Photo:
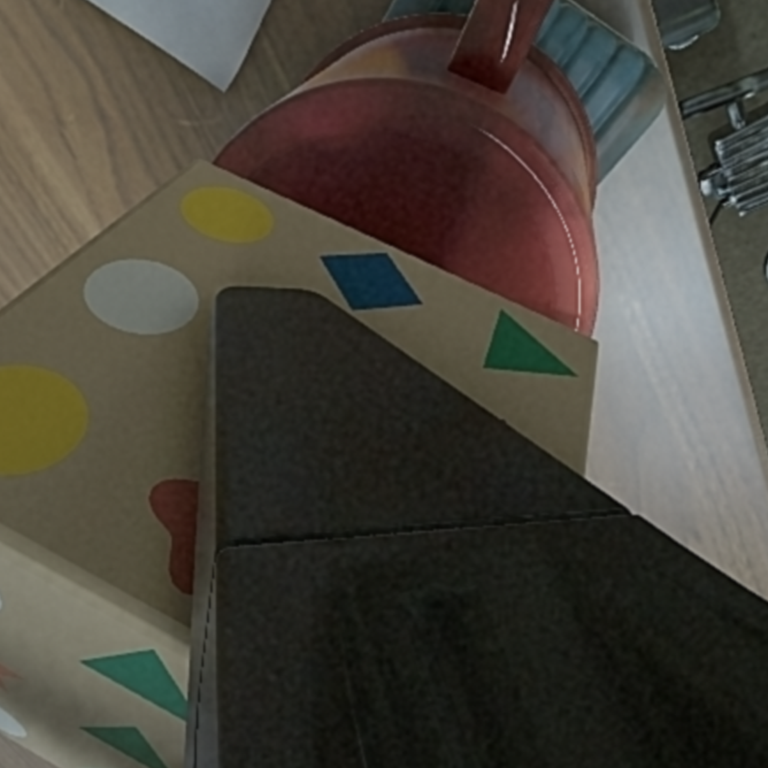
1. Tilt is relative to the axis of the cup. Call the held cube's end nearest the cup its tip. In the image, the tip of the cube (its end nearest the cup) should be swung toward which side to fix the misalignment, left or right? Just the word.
left
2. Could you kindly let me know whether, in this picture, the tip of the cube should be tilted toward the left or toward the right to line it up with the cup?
The tip should be tilted toward the left.
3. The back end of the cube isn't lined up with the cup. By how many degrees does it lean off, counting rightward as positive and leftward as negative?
-3°
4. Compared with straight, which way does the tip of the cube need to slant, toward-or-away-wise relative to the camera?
Away from the camera
